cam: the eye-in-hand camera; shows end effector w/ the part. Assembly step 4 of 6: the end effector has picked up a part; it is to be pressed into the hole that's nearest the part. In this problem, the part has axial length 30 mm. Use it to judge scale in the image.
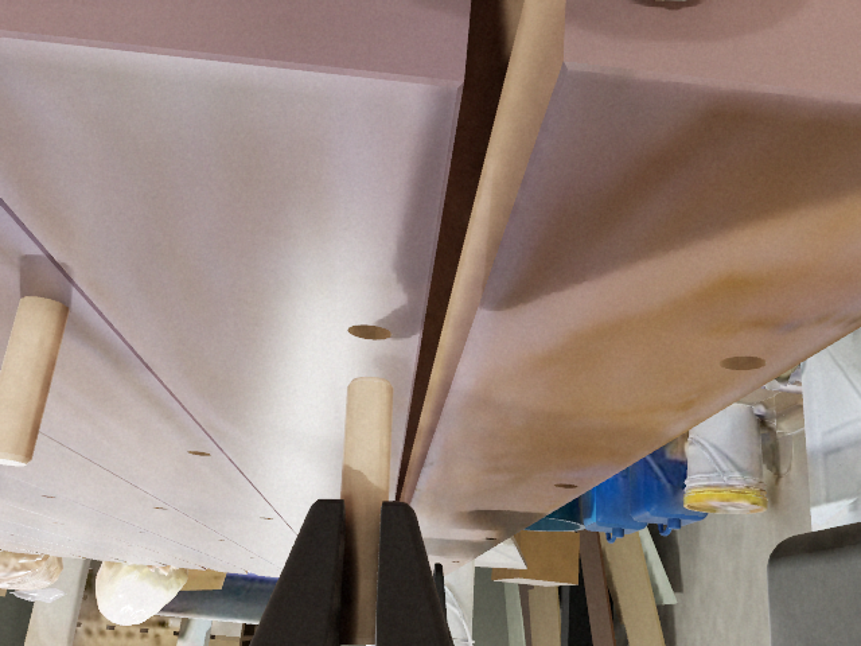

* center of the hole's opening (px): (369, 332)
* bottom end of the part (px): (370, 382)
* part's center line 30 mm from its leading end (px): (357, 644)
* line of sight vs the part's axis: 73.4°
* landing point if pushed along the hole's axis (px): (375, 340)
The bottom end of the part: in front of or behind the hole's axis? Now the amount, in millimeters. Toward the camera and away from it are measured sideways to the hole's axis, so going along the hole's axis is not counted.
behind, 2.9 mm
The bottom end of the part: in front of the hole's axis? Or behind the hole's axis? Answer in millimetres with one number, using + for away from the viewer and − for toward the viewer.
+2.9
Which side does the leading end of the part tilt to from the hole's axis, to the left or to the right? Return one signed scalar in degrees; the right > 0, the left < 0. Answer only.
-3.6
